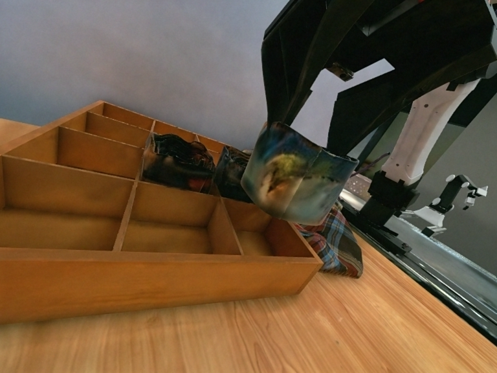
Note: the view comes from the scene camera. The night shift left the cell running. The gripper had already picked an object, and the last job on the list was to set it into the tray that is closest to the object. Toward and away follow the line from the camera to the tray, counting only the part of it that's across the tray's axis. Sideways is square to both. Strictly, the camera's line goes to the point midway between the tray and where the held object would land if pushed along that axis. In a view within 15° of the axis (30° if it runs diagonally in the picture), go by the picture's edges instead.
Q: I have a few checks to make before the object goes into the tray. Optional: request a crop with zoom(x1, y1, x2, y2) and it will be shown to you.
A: zoom(170, 90, 370, 290)
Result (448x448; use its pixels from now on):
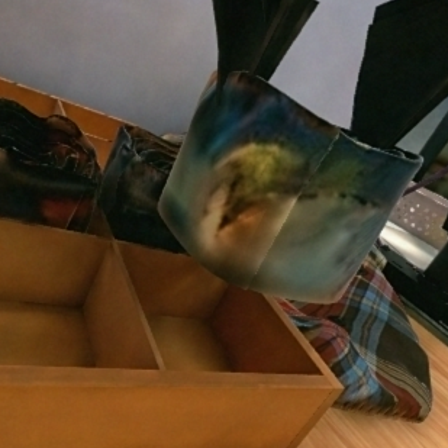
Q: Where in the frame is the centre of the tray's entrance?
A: (213, 304)
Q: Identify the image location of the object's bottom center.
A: (245, 246)
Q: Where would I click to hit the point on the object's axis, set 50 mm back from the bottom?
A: (298, 142)
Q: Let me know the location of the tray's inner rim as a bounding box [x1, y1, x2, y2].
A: [115, 241, 324, 376]
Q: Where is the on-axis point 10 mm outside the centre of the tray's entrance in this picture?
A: (222, 288)
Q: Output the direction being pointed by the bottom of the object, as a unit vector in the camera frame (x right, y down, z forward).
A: [-0.38, 0.87, 0.32]
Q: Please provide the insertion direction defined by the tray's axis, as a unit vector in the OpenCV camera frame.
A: [-0.41, 0.84, 0.36]
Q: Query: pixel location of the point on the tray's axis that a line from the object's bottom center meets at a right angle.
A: (246, 247)
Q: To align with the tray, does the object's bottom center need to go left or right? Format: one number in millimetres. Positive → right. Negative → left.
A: 1
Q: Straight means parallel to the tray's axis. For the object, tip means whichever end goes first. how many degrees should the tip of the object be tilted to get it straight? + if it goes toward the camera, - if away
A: -1.8°
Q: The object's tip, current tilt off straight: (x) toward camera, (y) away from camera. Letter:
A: x
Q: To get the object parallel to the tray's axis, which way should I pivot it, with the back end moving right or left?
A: right
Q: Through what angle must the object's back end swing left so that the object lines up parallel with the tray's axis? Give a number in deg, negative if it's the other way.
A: -2.9
